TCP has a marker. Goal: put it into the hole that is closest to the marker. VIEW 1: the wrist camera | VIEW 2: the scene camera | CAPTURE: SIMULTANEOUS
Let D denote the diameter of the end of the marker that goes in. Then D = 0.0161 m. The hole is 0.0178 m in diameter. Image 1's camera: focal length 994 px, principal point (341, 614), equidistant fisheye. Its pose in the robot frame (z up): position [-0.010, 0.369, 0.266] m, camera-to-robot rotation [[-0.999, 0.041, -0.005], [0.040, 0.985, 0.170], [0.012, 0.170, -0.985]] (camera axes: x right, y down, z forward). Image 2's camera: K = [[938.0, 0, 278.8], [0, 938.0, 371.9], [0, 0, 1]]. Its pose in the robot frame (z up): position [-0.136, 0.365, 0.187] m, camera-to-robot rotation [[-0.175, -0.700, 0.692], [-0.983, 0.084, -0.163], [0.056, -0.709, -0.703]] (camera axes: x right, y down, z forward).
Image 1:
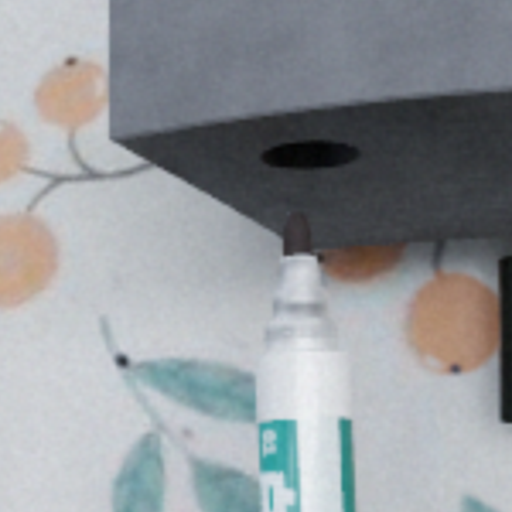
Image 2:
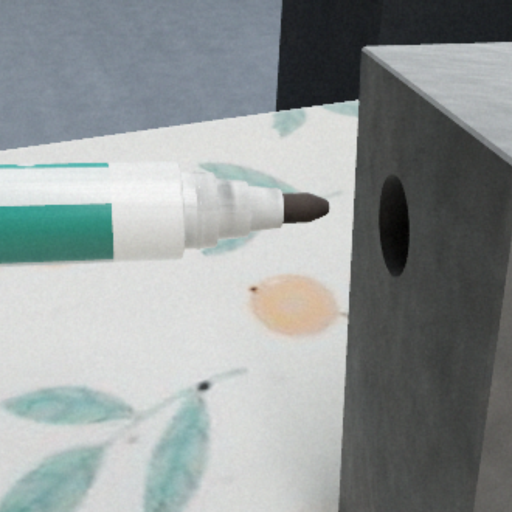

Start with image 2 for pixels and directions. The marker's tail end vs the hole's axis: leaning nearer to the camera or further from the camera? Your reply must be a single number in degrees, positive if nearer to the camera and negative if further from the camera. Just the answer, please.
1
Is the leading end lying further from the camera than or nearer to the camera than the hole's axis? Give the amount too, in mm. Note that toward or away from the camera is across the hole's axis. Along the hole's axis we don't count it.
Further, 1 mm
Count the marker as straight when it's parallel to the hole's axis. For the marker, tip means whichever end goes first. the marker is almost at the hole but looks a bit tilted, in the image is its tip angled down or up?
its tip is angled down.
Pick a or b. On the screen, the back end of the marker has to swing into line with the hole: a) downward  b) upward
a
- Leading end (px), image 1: (296, 212)
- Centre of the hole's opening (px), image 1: (310, 155)
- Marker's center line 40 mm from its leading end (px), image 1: (305, 438)
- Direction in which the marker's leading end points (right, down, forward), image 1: [-0.04, -0.99, -0.13]
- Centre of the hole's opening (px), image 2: (393, 226)
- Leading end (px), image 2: (328, 207)
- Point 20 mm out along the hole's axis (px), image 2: (280, 233)
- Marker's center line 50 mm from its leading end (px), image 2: (29, 215)
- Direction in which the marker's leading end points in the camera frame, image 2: [0.98, -0.06, 0.19]
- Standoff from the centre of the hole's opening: 11 mm
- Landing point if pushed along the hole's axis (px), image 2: (391, 203)
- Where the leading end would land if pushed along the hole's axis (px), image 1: (294, 152)
